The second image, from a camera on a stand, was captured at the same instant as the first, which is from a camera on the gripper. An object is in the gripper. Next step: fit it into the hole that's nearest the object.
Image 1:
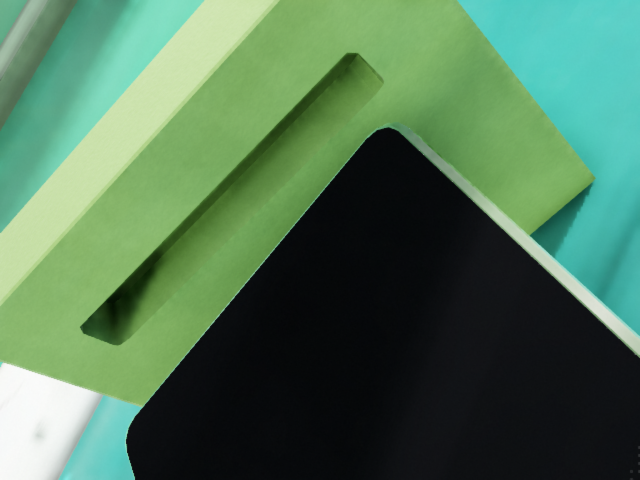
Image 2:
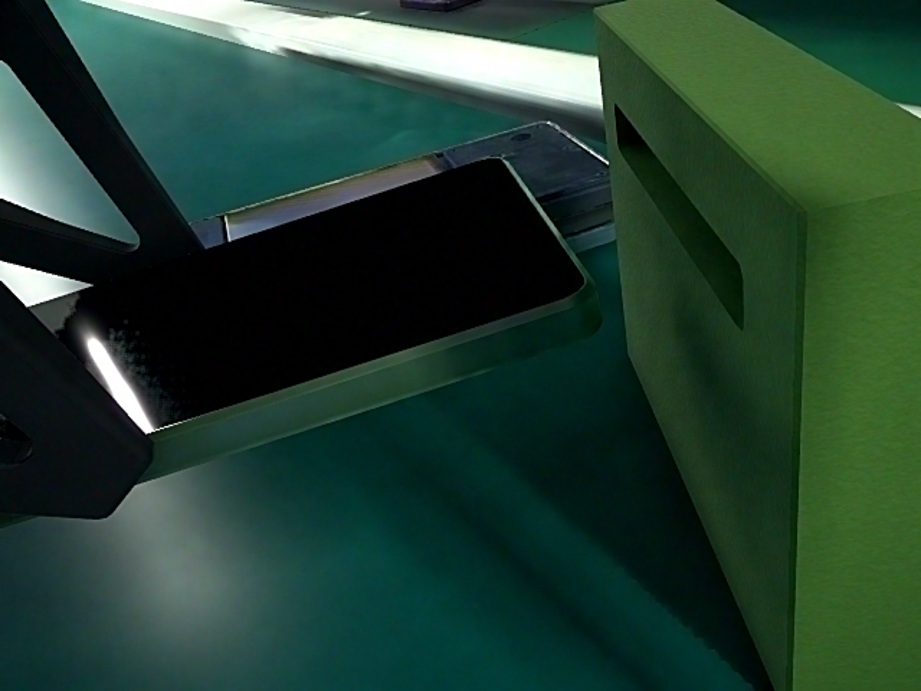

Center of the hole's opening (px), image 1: (224, 213)
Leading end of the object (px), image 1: (254, 288)
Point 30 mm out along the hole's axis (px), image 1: (261, 314)
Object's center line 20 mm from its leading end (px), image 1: (299, 366)
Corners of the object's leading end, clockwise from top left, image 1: (376, 116), (402, 136), (152, 431), (120, 426)
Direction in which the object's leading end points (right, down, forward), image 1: [-0.44, -0.59, 0.68]
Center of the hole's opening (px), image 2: (665, 194)
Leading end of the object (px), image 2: (547, 222)
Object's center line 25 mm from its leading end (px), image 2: (422, 263)
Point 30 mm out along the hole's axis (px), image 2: (509, 226)
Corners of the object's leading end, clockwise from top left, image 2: (504, 152), (600, 283), (610, 327), (512, 183)
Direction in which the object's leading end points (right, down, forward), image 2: [0.95, -0.31, -0.01]
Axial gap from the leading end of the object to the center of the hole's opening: 22.8 mm
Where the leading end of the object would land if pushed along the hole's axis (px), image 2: (665, 198)
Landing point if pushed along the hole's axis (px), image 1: (226, 214)

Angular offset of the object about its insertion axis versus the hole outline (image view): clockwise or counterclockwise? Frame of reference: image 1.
counterclockwise

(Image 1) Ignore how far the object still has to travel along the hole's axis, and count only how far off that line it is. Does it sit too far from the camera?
Yes.

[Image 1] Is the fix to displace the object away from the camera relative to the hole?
No

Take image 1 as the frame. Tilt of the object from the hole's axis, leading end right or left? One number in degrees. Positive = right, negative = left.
-7

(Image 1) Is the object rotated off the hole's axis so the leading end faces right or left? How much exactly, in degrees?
7° left

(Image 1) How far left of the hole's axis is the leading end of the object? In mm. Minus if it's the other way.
-0.4

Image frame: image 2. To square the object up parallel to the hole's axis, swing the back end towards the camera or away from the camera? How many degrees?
3° away

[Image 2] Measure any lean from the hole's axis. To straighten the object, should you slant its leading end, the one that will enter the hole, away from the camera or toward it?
toward
